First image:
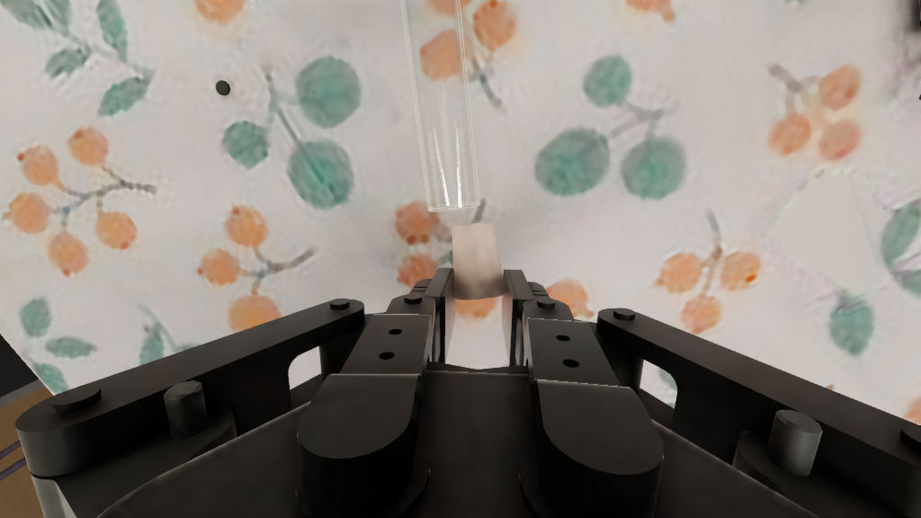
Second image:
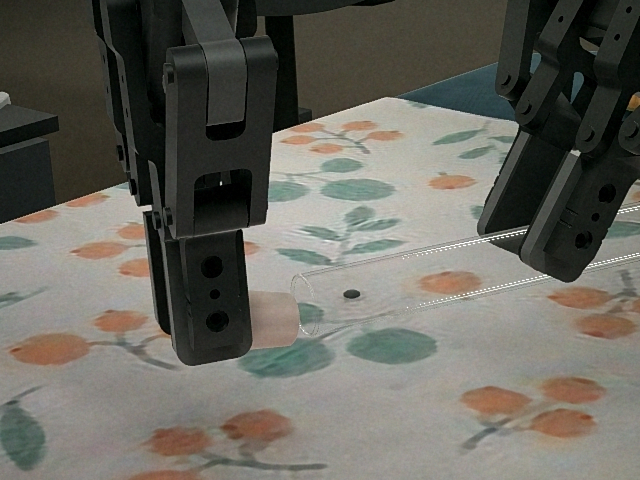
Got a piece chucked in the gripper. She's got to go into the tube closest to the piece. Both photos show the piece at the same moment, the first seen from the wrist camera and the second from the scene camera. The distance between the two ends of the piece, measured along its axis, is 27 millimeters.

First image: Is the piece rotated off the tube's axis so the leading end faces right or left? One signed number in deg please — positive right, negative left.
+1
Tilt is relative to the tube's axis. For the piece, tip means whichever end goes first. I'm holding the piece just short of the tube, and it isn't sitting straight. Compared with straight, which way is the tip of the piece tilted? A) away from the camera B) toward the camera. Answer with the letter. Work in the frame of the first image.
A
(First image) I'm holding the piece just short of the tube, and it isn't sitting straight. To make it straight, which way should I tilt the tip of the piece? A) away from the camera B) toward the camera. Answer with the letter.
B
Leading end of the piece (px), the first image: (472, 225)
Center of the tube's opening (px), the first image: (454, 207)
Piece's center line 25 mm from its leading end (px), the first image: (479, 291)
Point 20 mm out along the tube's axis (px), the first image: (460, 259)
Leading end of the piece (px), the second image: (289, 319)
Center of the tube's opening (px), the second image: (302, 305)
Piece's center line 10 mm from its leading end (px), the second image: (258, 319)
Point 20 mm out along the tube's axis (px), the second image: (241, 319)
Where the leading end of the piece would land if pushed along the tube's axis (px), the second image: (311, 314)
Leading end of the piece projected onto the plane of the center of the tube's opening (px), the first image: (470, 205)
